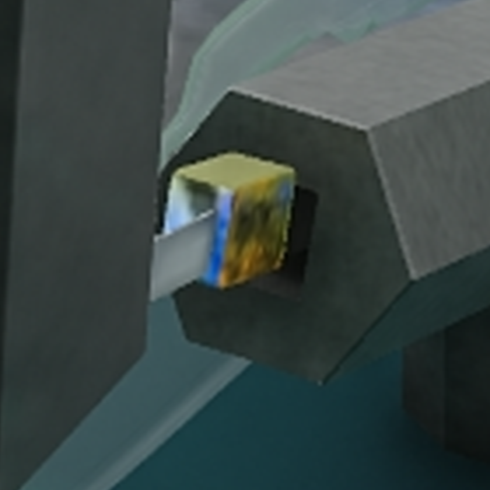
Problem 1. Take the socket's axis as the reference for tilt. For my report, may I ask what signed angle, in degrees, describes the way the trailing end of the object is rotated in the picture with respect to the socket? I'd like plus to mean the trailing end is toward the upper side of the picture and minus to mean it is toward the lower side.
+1.7°

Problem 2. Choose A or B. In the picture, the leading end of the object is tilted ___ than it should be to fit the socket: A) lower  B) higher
A

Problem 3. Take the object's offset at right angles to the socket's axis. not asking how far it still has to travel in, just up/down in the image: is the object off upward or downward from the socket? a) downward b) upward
b
